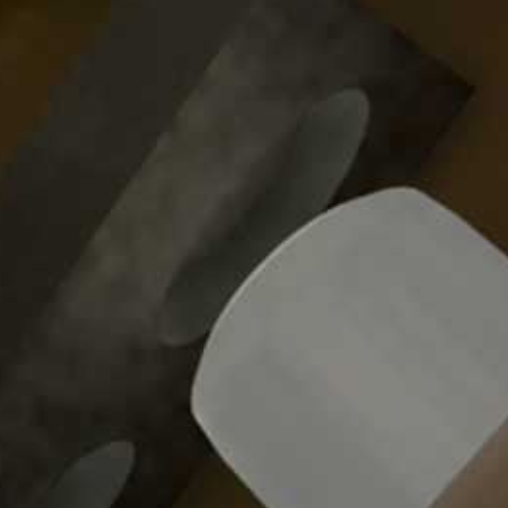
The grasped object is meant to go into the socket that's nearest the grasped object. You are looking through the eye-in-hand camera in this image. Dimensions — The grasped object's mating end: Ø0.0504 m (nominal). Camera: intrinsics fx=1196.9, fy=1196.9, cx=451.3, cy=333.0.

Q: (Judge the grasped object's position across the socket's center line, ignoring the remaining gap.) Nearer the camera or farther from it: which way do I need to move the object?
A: Farther from it.

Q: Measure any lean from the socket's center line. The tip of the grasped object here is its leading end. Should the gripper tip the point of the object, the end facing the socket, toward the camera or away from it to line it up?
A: Toward the camera

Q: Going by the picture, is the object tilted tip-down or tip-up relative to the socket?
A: tip-up

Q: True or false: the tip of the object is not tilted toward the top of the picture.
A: False

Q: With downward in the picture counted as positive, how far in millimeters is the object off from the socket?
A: +6.2 mm

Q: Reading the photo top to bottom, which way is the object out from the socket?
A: Toward the bottom

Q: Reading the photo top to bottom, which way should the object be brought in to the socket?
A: Toward the top
